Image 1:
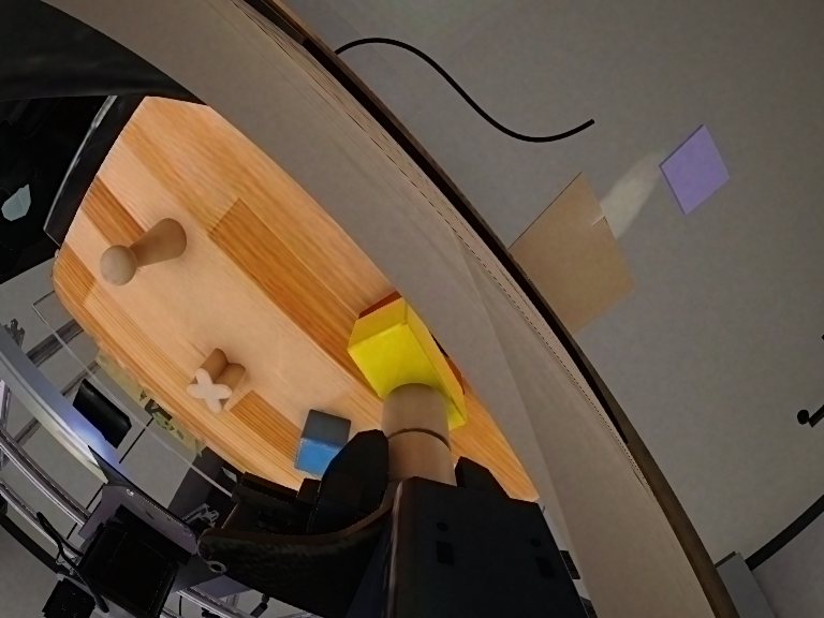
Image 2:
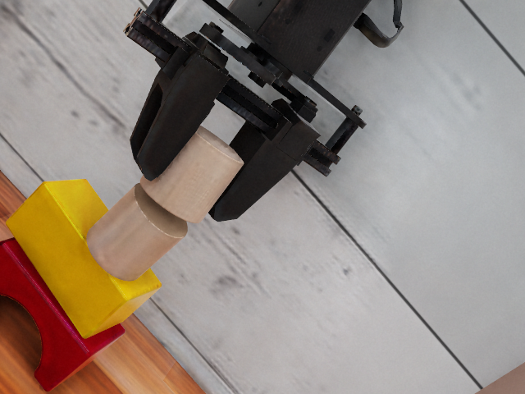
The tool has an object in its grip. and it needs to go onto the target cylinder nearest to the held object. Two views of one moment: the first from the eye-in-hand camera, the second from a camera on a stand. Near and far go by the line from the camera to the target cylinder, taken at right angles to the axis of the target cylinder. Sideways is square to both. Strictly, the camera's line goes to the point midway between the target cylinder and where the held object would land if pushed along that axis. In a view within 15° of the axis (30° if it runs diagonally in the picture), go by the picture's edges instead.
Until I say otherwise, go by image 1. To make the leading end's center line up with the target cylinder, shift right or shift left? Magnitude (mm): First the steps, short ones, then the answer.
Leading end at [414, 464], target cylinder at [414, 454]
Gap along the axis ≈ 5.2 mm
Pushed straight on, it lands at [414, 454]
Its miss has a component of 0.4 px left
Scale that way ≈ 2.59 px/mm
Offset = 0.4 / 2.59 = 0.2 mm
Answer: 0.2 mm right

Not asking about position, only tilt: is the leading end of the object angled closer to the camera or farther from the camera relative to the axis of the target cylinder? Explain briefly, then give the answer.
If it were straight, the object would be seen about 47° from end-on
It's seen about 32° from end-on
Its back end leans 47 - 32 = 15° closer to the camera, so its leading end points farther from the camera
Answer: farther

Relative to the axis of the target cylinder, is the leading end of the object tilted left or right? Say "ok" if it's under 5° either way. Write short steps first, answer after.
Leading end at [414, 464]
10 mm back along its center line: [414, 479]
If it were straight, that would be at [414, 484]
The difference has a component of 0.3 px left
At about 2.82 px/mm, that's 0.3 / 2.82 = 0.1 mm
Its back end leans asin(0.1 / 10) = 1° that way, so its leading end points right
Answer: ok

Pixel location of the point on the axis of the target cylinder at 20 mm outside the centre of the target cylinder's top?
[415, 494]

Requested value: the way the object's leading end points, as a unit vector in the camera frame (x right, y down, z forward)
[0.01, -0.16, 0.99]

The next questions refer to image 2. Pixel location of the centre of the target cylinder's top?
[161, 209]

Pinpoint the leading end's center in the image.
[170, 201]

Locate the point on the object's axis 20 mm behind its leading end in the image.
[199, 160]

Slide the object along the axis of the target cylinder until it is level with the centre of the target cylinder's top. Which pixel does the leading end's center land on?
[161, 209]
